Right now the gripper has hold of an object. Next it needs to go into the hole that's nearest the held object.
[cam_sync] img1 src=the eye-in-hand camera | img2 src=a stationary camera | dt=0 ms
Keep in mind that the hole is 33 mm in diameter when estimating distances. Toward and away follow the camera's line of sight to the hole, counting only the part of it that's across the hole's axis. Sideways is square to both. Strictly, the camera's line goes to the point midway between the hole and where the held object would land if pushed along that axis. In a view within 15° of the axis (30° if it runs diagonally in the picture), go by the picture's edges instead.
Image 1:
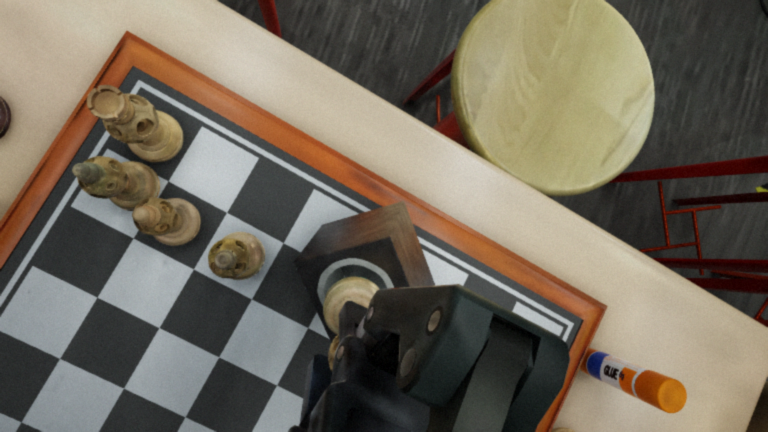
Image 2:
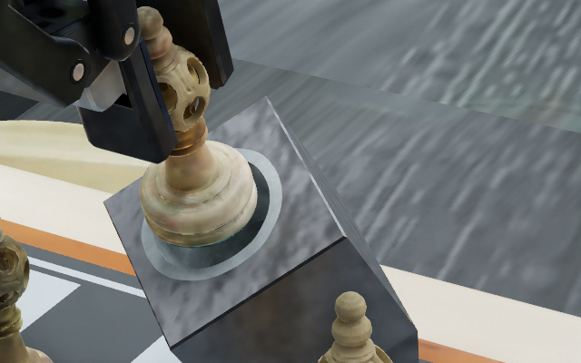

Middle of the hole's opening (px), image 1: (356, 294)
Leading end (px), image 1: (354, 302)
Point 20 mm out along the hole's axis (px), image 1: (346, 317)
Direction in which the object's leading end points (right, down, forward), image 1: [-0.08, -0.28, 0.96]
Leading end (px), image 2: (202, 206)
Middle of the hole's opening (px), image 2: (210, 212)
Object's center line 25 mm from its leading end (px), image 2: (182, 140)
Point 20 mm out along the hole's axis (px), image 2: (175, 171)
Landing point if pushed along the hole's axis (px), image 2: (211, 217)
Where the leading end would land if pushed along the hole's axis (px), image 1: (356, 296)
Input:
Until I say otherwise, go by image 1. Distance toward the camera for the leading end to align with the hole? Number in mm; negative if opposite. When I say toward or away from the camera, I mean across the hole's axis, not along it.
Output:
1
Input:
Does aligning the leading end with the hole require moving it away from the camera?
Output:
No
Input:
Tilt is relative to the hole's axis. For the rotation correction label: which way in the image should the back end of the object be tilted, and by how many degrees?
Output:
Left, 11°
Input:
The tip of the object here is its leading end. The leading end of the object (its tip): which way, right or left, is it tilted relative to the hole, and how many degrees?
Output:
Left, 11°
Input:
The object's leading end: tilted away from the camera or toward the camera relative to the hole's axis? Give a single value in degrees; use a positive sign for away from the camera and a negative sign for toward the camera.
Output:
11
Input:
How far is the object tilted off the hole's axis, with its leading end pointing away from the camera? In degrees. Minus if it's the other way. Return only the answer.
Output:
11
